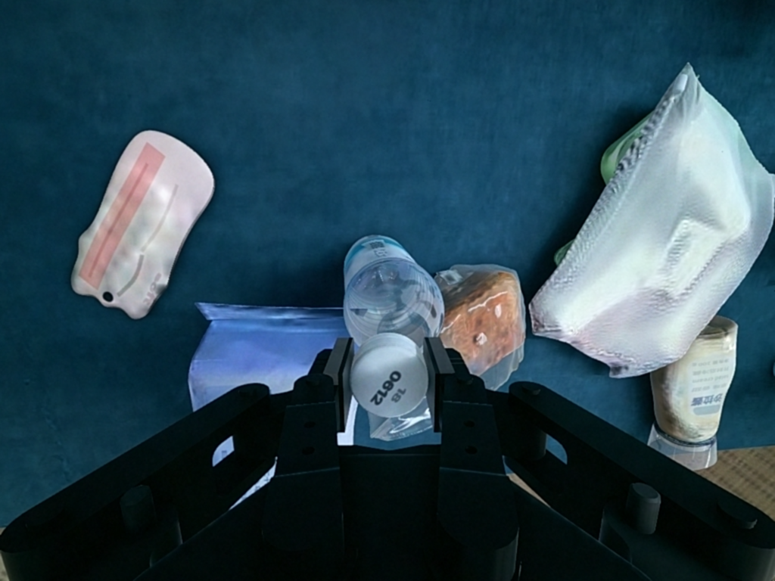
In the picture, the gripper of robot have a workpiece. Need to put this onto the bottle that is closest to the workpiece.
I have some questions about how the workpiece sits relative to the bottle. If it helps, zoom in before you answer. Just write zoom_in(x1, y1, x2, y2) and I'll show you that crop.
zoom_in(320, 270, 470, 420)
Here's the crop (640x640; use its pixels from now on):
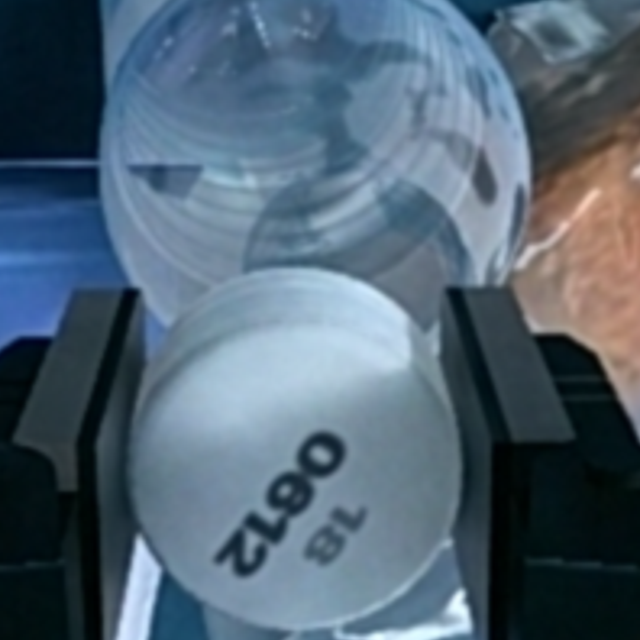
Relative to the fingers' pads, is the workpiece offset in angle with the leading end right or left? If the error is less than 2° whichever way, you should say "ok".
ok
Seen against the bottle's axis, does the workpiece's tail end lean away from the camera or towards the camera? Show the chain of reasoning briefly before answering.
If it were straight, the workpiece would be seen about 30° from end-on
It's seen about 24° from end-on
Its tail end leans 30 - 24 = 6° towards the camera, so its leading end points away from the camera
Final answer: towards
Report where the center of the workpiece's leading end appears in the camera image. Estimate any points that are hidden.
(292, 408)
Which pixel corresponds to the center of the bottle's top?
(376, 326)
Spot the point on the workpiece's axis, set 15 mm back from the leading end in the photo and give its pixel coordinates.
(294, 478)
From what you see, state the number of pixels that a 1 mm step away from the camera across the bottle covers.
8.3
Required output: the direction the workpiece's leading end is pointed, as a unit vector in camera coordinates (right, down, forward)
[0.00, -0.22, 0.98]
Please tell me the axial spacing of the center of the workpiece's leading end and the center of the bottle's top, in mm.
12.0 mm
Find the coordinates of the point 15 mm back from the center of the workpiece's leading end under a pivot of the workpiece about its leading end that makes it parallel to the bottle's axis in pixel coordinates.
(314, 491)
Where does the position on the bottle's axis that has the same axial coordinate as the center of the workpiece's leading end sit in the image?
(398, 380)
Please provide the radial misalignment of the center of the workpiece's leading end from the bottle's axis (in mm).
10.9 mm
